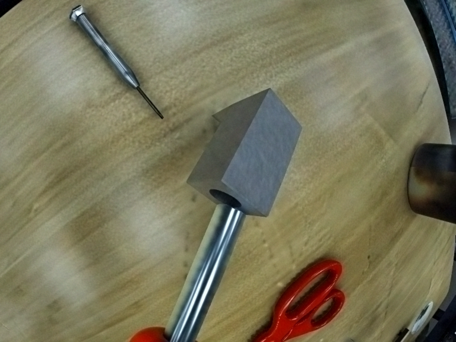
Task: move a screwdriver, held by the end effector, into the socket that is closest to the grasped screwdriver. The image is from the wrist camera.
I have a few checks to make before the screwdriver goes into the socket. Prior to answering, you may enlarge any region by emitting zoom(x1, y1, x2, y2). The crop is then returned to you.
zoom(140, 150, 310, 320)
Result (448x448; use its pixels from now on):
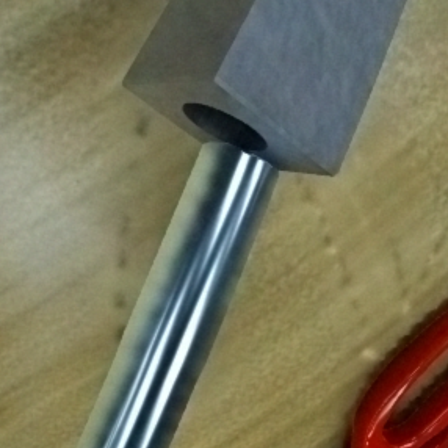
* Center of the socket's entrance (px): [224, 127]
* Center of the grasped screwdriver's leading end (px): [242, 157]
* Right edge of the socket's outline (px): [267, 148]
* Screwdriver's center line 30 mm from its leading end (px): [153, 372]
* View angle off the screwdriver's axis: 76.4°
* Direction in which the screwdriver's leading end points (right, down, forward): [0.37, -0.85, 0.38]
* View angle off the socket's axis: 73.6°
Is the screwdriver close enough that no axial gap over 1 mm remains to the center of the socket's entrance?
Yes
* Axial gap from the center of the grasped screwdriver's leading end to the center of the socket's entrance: 0.9 mm
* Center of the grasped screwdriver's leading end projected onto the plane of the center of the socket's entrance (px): [244, 152]
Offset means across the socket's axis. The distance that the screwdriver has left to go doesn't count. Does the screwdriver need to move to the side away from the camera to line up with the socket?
No
